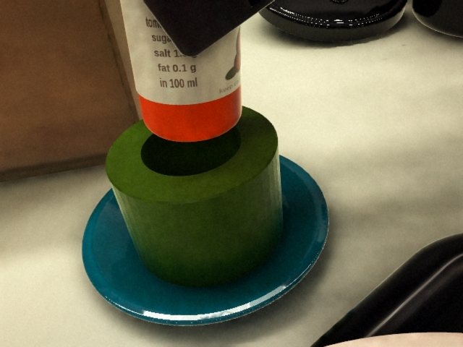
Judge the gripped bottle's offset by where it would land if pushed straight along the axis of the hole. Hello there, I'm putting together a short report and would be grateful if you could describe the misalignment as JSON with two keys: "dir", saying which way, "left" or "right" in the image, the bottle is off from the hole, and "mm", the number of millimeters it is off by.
{"dir": "right", "mm": 2.4}
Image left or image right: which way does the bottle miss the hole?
Image right
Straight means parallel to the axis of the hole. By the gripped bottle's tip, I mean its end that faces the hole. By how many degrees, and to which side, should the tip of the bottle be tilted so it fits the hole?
5° to the right
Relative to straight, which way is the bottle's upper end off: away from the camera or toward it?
Its upper end is off away from the camera.
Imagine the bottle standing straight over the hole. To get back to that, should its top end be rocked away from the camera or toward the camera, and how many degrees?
Toward the camera, 2 degrees.
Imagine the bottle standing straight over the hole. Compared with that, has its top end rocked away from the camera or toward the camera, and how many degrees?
Away from the camera, 2 degrees.
